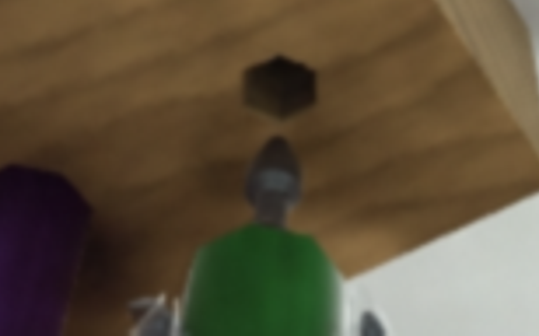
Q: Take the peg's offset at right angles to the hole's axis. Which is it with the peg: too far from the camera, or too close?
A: Too far from the camera, 2 mm.
